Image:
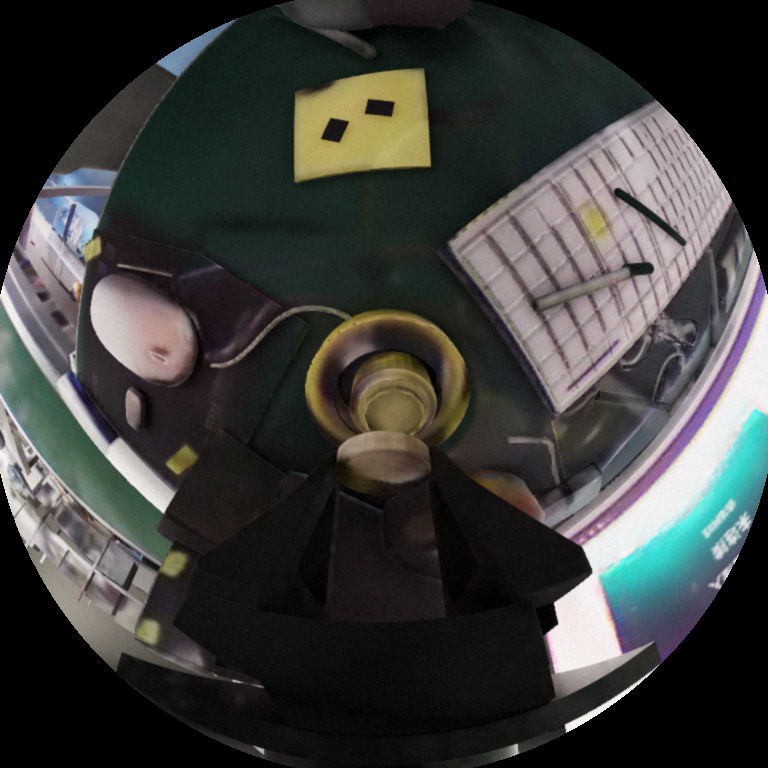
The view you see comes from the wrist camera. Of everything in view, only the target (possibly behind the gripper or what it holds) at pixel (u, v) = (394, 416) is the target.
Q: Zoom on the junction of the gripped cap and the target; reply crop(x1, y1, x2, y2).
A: crop(290, 320, 490, 520)
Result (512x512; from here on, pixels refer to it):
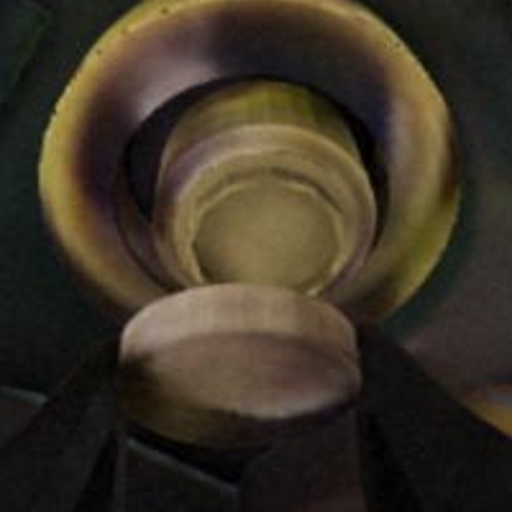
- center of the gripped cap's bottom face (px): [238, 354]
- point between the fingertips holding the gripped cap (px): [238, 360]
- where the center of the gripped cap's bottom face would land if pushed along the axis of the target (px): [236, 241]
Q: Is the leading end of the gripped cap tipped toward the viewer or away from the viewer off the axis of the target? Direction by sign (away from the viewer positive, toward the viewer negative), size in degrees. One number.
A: -15.3
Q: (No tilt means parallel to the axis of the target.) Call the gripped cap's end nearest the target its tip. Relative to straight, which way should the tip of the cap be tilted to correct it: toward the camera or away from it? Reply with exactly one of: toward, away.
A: away
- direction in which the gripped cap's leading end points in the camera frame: [-0.02, -0.68, 0.74]
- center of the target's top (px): [267, 248]
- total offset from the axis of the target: 7 mm
